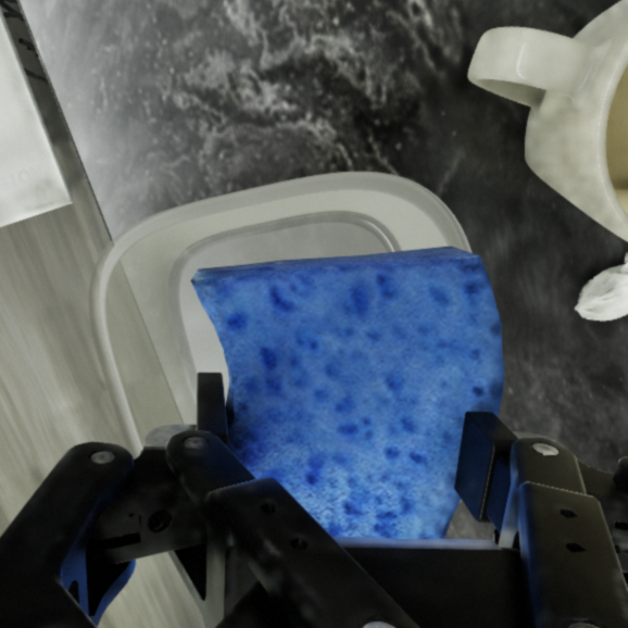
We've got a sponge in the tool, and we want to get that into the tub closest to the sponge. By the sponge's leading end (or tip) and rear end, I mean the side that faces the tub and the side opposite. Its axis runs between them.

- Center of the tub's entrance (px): (284, 376)
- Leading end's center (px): (326, 448)
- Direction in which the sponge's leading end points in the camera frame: [0.02, -0.27, 0.96]
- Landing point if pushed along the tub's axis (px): (329, 333)
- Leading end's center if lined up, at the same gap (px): (259, 505)
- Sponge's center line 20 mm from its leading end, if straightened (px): (324, 488)

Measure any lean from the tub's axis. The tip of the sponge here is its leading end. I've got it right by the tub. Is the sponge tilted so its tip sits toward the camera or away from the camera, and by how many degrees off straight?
Tip away from the camera, 5°

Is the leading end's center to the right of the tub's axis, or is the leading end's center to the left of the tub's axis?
Right

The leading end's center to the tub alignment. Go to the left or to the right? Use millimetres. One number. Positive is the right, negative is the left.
-17.9

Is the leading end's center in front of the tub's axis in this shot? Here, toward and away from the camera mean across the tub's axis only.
Yes

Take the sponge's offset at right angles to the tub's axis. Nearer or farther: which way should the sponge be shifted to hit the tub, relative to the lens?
Farther

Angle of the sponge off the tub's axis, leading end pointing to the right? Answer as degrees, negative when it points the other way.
-10

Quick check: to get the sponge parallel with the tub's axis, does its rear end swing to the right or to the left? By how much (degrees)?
Left, 10°
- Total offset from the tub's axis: 30.1 mm
